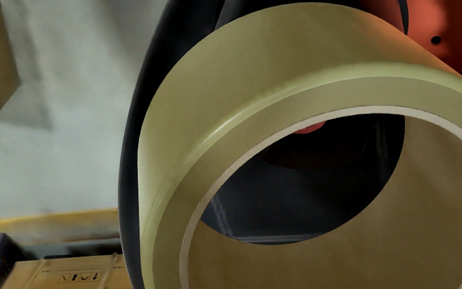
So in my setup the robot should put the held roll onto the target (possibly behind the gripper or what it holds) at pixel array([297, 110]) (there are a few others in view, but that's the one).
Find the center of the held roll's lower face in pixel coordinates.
(291, 152)

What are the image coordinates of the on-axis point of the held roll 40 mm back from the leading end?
(332, 231)

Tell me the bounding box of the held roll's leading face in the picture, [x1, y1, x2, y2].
[138, 0, 436, 267]

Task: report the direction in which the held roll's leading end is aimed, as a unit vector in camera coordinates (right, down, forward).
[-0.17, -0.50, 0.85]

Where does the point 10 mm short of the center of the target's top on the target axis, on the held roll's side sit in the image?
(296, 128)

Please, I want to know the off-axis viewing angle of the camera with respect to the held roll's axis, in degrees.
35°

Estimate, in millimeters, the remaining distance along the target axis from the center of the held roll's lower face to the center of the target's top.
23 mm

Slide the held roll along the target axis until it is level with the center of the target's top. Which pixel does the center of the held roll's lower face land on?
(296, 110)

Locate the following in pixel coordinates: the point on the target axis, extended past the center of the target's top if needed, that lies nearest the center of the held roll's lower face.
(293, 153)

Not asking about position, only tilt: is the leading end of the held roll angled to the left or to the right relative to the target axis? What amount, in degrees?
Left, 19°

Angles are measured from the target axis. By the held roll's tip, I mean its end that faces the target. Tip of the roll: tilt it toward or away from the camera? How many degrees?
Toward, 11°

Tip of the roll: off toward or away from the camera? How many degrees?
Away, 11°

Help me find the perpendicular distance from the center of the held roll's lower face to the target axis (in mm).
0 mm
